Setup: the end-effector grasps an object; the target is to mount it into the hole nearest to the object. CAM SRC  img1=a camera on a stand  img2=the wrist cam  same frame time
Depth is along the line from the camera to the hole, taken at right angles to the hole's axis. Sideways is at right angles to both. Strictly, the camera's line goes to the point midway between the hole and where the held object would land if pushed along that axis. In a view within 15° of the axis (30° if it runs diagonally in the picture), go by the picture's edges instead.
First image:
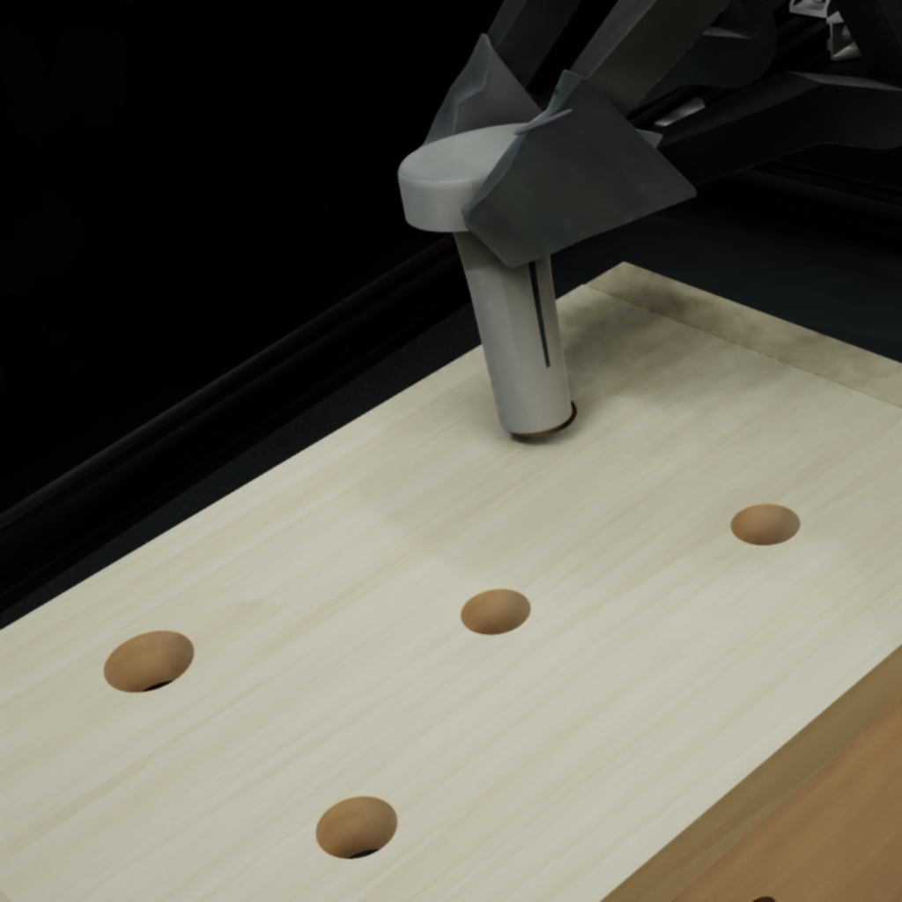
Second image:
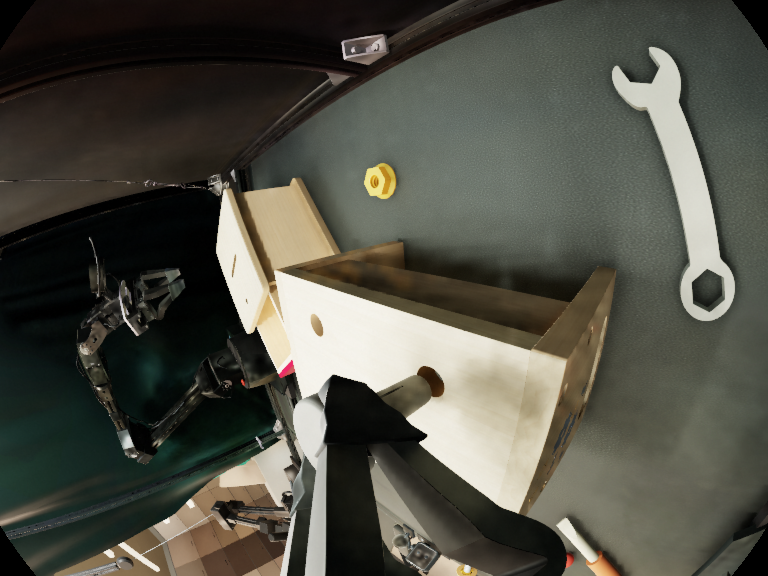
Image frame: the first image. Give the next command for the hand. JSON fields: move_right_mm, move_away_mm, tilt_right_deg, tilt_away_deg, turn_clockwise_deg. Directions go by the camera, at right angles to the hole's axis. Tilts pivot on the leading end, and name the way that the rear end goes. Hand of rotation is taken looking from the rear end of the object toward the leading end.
{"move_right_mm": 0.5, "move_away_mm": 6.0, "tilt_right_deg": 2, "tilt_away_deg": -10, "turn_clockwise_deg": 0}
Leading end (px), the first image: [536, 418]
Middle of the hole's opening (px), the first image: [538, 414]
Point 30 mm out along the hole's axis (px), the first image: [519, 284]
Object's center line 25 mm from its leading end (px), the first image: [514, 300]
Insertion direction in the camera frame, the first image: [0.15, 0.82, 0.56]
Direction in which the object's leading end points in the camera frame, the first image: [0.19, 0.89, 0.41]
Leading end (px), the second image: [418, 389]
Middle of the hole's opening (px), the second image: [430, 381]
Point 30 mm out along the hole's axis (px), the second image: [379, 416]
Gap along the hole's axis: 0.0031 m
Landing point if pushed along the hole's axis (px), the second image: [423, 386]
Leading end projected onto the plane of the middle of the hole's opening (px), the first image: [538, 431]
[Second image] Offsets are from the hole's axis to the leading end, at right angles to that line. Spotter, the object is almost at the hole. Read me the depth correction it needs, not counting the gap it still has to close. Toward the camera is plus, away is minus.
+6.1 mm
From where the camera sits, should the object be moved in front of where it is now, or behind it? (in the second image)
in front
